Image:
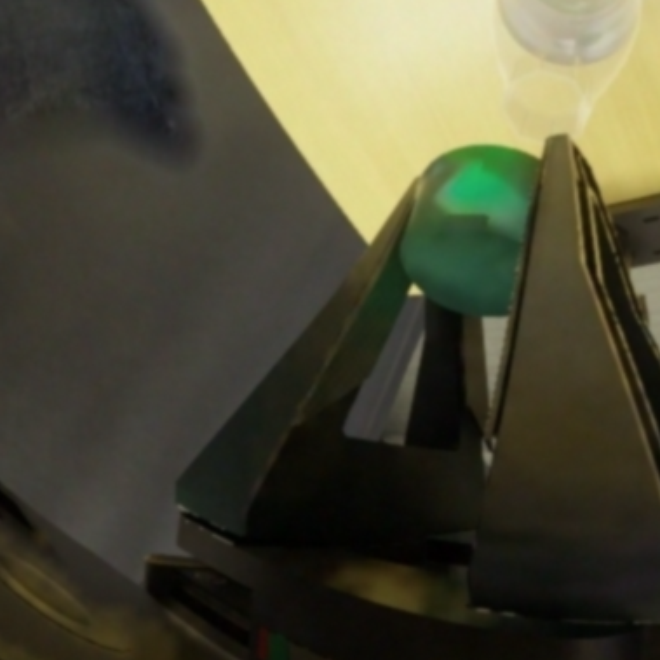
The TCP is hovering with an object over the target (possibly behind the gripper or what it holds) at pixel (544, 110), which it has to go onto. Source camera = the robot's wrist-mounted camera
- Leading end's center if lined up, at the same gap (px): x=519, y=214
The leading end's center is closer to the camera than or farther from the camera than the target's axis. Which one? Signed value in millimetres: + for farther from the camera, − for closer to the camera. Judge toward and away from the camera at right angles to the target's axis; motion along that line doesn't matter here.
-1
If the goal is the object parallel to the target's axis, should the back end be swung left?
Yes
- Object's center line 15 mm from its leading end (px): x=482, y=262
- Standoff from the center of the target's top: 41 mm
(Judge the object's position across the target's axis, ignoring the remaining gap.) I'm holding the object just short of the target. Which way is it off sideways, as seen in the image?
Left.
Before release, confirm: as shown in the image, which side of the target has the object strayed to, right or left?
Left
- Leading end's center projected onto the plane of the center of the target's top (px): x=525, y=102
